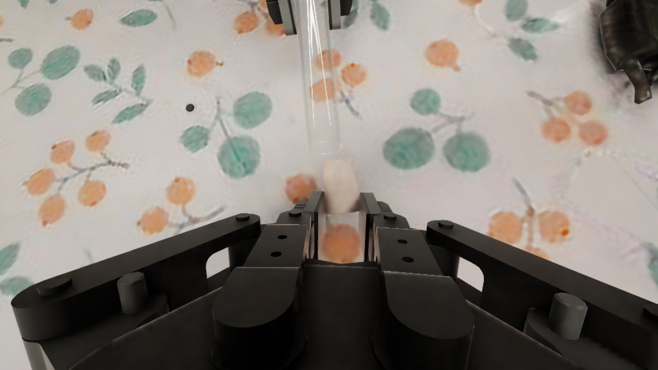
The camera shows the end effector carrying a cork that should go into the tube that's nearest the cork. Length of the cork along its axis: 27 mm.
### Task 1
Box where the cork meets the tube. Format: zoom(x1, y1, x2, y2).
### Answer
zoom(290, 90, 420, 220)
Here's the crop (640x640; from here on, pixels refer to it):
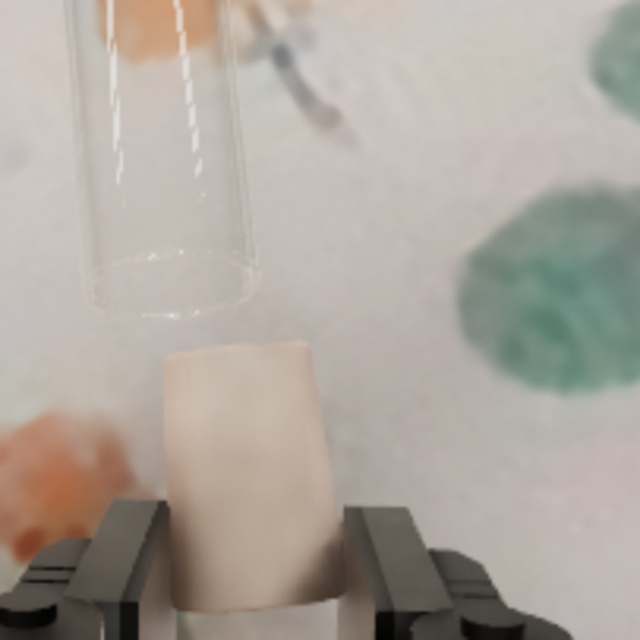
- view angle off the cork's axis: 85 deg
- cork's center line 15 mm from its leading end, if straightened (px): [250, 486]
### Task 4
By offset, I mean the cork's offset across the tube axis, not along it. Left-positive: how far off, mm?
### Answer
-6 mm
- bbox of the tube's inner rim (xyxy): [94, 260, 249, 319]
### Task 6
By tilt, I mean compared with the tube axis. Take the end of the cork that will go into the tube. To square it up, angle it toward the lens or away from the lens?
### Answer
Away from the lens
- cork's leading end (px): [235, 350]
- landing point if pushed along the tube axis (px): [229, 286]
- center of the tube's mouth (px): [172, 291]
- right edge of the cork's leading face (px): [310, 342]
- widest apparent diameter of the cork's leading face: 149 px
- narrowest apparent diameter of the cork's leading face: 12 px
